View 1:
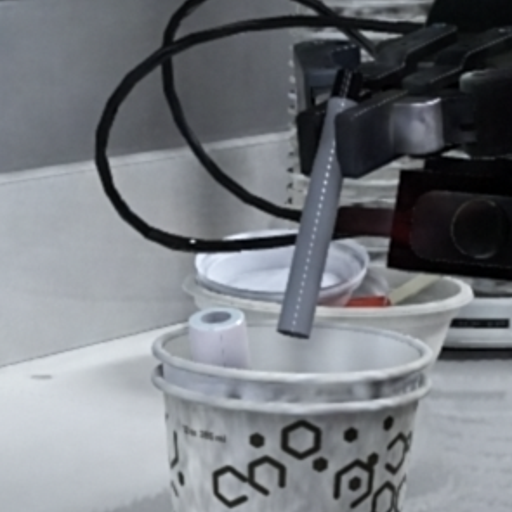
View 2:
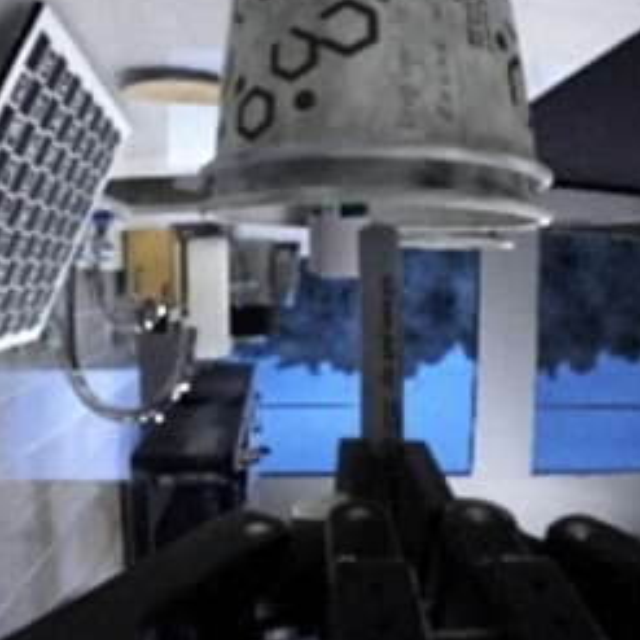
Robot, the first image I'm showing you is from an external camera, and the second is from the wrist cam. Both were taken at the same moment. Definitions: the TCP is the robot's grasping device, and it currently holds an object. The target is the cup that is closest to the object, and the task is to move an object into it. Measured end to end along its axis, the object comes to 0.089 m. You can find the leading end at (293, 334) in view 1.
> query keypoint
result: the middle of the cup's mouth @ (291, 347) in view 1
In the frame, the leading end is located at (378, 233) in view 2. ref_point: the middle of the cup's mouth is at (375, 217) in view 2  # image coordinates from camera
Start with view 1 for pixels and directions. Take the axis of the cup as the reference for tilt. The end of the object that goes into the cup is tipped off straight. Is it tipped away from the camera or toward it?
toward

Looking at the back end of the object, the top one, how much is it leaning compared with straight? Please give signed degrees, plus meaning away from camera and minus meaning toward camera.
+21°
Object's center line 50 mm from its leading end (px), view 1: (325, 185)
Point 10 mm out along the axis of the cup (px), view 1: (292, 316)
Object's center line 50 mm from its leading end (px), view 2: (381, 425)
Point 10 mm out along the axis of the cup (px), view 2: (376, 256)
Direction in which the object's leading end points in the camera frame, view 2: [0.04, -0.98, 0.18]
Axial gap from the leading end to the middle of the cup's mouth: 4 mm
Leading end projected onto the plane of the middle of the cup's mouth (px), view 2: (377, 217)
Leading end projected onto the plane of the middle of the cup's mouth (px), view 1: (292, 347)
